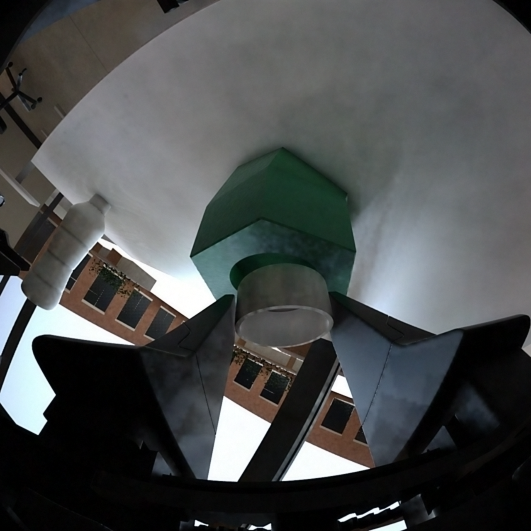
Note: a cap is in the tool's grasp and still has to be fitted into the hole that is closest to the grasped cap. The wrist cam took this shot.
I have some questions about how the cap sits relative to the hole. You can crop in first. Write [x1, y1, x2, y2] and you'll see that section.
[200, 210, 370, 380]
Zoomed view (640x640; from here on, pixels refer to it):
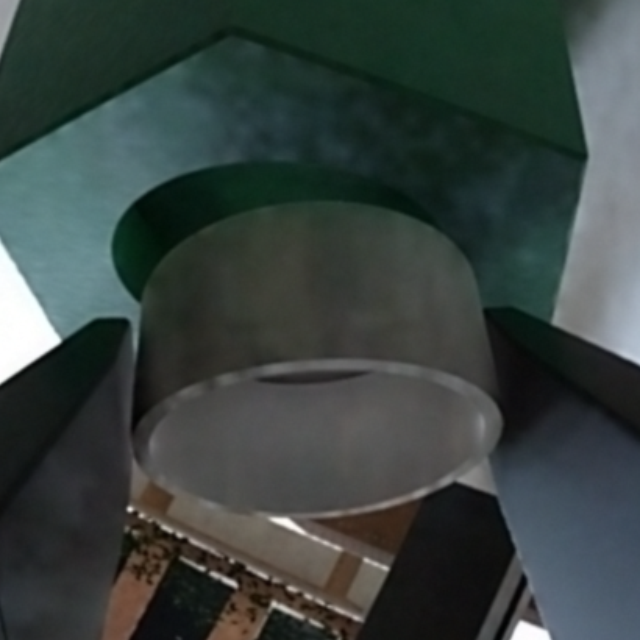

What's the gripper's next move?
Swing the cap's tail end 5° left and 2° farther from the camera, pivoting on its leading end. Move the cap 3.4 mm left and 1.1 mm farther from the camera. Then push it straight in.
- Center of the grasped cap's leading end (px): [309, 297]
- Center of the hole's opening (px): [281, 272]
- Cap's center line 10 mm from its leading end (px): [313, 374]
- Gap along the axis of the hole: 3.9 mm
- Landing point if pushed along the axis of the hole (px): [310, 268]
